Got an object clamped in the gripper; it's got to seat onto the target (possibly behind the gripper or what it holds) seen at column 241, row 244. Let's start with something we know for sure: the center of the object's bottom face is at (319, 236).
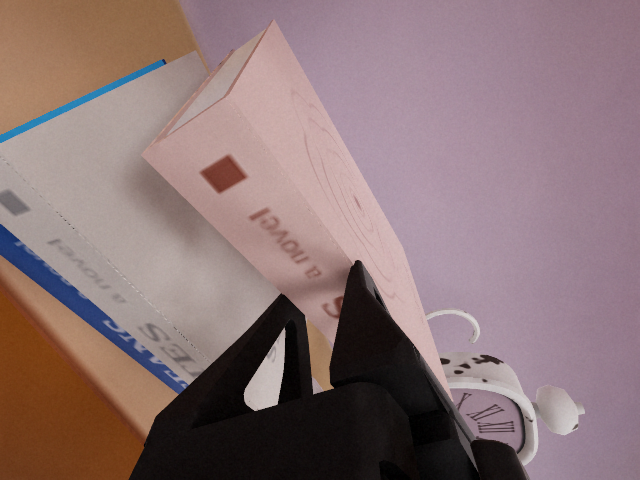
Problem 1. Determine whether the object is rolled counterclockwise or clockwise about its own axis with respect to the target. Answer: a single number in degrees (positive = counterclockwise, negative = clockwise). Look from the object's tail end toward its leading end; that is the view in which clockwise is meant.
4
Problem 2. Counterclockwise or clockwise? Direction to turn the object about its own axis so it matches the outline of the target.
Clockwise
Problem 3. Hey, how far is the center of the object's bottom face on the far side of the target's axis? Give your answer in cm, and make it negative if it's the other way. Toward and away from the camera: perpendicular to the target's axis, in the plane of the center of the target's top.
1.19
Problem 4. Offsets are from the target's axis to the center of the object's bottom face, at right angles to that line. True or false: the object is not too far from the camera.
False
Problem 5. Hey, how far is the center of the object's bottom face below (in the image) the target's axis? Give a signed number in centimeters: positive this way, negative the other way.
0.71
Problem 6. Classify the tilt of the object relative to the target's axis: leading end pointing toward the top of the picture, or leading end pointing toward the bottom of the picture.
Down
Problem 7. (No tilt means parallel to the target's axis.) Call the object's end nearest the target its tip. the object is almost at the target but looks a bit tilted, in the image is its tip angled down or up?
its tip is angled down.
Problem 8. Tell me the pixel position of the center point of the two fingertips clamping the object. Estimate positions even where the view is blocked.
(326, 284)
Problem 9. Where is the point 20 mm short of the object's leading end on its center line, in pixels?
(345, 225)
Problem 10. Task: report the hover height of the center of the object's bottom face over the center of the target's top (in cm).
5.50
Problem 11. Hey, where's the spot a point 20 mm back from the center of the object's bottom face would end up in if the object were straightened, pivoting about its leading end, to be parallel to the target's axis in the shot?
(346, 230)
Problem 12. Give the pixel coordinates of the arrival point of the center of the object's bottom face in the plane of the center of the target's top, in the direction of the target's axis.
(252, 252)
